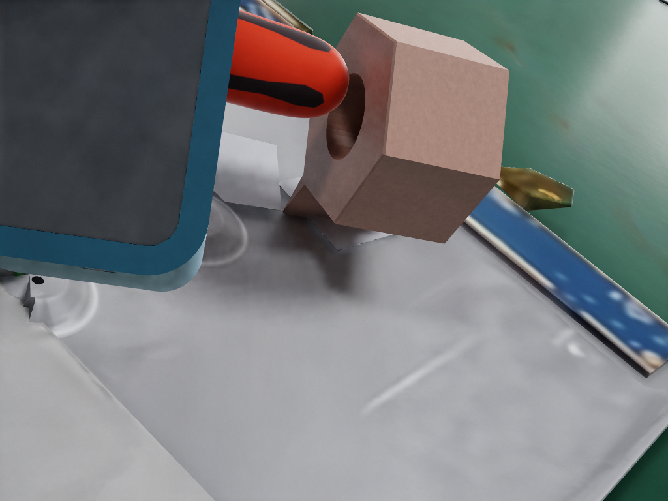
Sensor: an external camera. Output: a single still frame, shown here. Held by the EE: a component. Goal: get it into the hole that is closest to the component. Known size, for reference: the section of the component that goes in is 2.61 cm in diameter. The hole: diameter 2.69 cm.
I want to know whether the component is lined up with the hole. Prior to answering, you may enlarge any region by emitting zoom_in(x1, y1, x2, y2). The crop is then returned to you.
zoom_in(180, 0, 440, 260)
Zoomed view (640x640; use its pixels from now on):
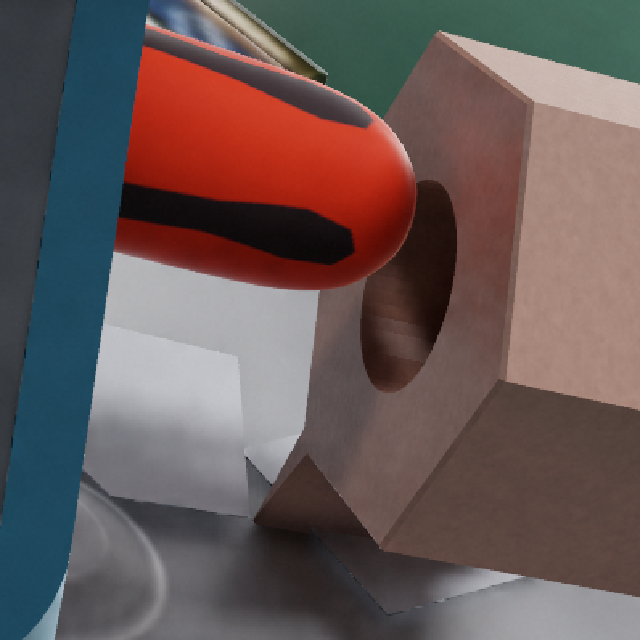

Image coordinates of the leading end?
[395, 214]

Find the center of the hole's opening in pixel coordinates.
[407, 286]

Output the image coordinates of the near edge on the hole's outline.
[450, 297]

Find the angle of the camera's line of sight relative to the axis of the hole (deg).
67 deg

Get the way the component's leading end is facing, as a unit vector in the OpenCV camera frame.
[0.85, 0.17, 0.50]

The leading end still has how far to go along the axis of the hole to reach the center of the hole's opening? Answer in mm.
4 mm

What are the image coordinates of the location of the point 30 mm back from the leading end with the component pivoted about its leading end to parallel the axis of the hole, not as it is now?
[167, 161]

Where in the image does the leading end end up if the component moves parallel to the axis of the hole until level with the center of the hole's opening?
[425, 222]

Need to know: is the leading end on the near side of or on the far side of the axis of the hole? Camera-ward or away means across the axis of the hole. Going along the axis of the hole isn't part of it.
near side

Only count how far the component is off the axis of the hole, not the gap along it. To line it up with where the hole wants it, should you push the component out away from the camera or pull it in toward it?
Push out

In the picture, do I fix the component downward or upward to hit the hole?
Fix it downward in the picture.

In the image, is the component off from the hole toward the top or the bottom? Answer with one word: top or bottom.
top

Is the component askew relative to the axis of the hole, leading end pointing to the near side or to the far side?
far side

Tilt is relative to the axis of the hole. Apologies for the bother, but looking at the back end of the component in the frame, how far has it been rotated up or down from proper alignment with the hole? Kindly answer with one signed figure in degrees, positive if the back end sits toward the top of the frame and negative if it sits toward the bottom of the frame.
+2°

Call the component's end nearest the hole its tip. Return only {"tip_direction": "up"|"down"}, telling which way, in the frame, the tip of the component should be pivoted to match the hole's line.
{"tip_direction": "up"}
